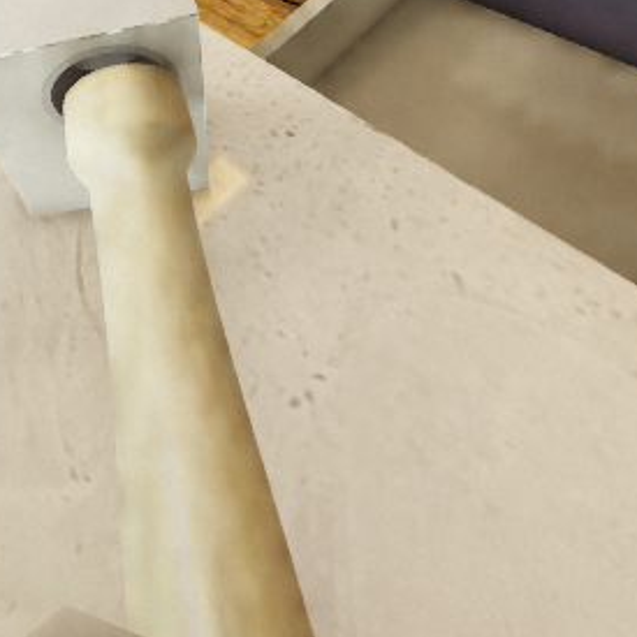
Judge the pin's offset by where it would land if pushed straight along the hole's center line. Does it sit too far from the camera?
No.

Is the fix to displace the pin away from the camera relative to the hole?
Yes

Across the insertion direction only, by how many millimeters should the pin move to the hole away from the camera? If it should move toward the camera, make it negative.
+2.1 mm

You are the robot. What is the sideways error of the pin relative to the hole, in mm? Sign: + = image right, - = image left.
+3.8 mm

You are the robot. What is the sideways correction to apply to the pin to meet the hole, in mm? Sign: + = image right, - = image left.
-3.8 mm

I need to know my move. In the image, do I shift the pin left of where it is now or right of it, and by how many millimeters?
Left of it, 3.8 mm

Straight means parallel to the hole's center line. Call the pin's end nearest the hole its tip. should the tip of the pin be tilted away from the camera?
yes
